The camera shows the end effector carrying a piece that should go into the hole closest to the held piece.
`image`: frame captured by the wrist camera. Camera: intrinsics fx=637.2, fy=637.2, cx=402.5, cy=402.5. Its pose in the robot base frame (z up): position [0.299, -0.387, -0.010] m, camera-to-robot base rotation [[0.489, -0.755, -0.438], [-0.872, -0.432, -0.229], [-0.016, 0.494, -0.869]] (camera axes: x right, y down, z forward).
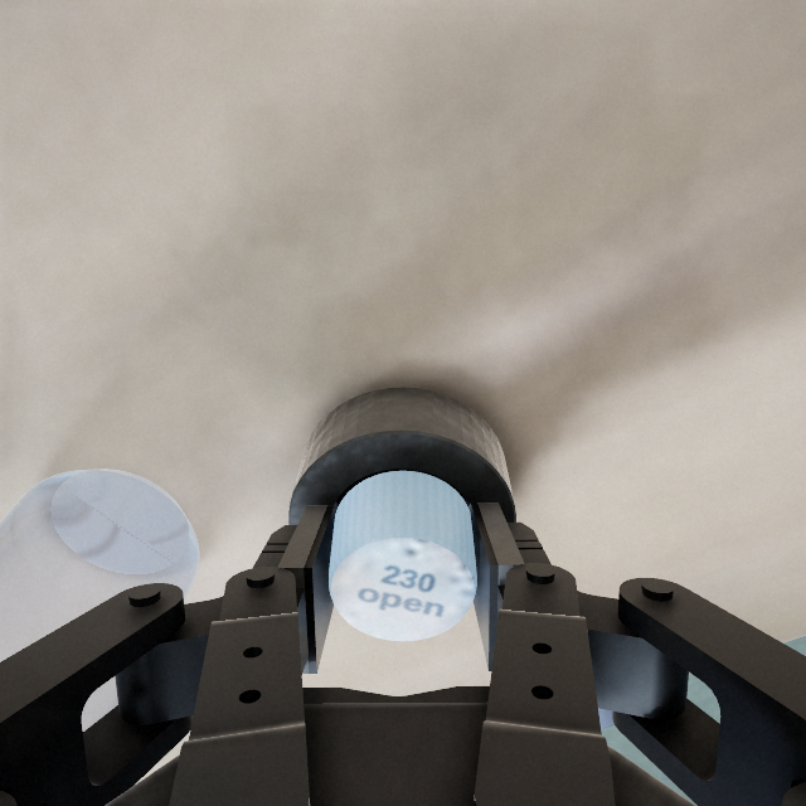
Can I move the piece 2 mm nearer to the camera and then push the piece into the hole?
No. That move goes the wrong way. Move the piece 2 mm further from the camera. Then slide it straight in.
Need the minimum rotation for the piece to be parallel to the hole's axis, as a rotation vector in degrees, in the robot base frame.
[-1, 0, 0]
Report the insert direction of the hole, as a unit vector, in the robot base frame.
[0.00, 0.00, -1.00]
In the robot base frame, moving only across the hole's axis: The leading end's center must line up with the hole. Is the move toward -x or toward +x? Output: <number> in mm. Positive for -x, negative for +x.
+2
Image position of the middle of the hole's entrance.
(402, 528)
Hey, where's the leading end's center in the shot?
(403, 524)
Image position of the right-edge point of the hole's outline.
(474, 530)
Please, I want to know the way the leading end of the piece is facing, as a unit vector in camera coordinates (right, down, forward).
[0.00, -0.50, 0.87]
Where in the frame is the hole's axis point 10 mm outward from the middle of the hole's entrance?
(401, 556)
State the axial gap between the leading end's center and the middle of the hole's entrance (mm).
1
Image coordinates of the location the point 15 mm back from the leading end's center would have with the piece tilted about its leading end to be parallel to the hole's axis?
(402, 568)
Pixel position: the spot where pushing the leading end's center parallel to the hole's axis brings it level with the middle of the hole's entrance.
(403, 521)
